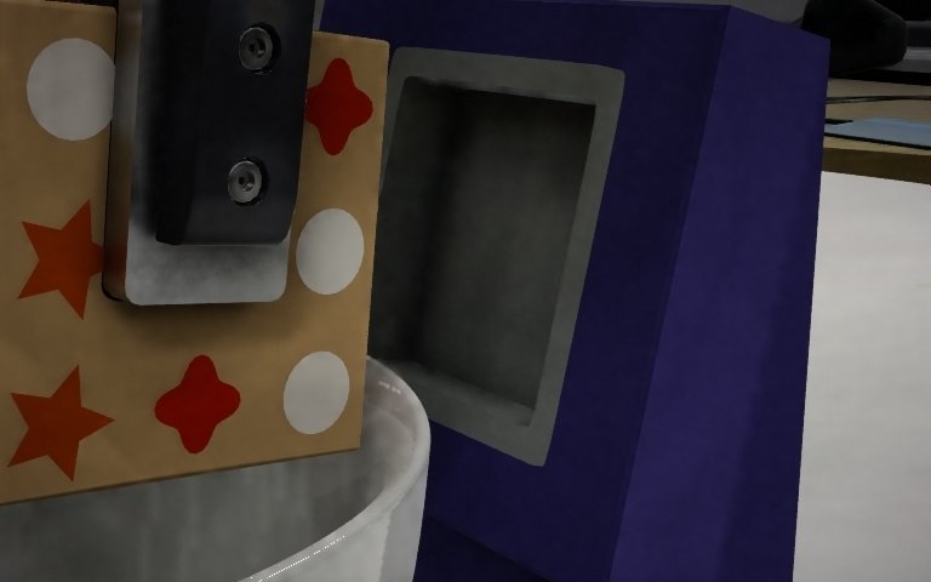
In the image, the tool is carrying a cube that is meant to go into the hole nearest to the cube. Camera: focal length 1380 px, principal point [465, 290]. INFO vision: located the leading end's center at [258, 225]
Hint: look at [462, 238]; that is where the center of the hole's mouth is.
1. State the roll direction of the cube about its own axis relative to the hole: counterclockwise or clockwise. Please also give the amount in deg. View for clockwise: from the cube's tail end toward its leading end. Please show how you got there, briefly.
Across its leading end, its midline runs from [248, 407] to [269, 35]
Matched to the hole, that would run from [243, 406] to [274, 36]
So it's rolled about 3° counterclockwise
So: 3° counterclockwise
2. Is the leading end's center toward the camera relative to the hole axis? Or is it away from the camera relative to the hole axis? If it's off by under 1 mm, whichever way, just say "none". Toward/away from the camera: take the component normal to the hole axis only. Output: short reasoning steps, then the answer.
Leading end at [258, 225], hole at [462, 238]
Gap along the axis ≈ 59.7 mm
Pushed straight in, it lands at [561, 268]
Its miss has a component of 101.4 px toward the camera
Scale that way ≈ 3.63 px/mm
Offset = 101.4 / 3.63 = 27.9 mm
So: Toward
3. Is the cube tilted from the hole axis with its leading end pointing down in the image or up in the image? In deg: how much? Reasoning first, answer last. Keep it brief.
Leading end at [258, 225]
30 mm back along its center line: [71, 227]
If it were straight, that would be at [59, 196]
The difference has a component of 28.7 px down in the image
At about 7.73 px/mm, that's 28.7 / 7.73 = 3.7 mm
Its tail end leans asin(3.7 / 30) = 7° that way, so its leading end points up in the image
So: 7° up
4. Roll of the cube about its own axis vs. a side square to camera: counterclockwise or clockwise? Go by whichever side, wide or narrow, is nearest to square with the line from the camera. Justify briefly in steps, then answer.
Across its leading end, its midline runs from [248, 407] to [269, 35]
Square to the camera, that would run from [262, 411] to [254, 36]
So it's rolled about 7° clockwise
So: Clockwise
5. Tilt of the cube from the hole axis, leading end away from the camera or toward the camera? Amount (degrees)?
8° away
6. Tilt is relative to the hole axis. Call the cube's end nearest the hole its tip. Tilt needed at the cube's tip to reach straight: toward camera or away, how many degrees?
Toward, 8°
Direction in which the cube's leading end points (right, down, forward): [0.70, -0.05, 0.72]
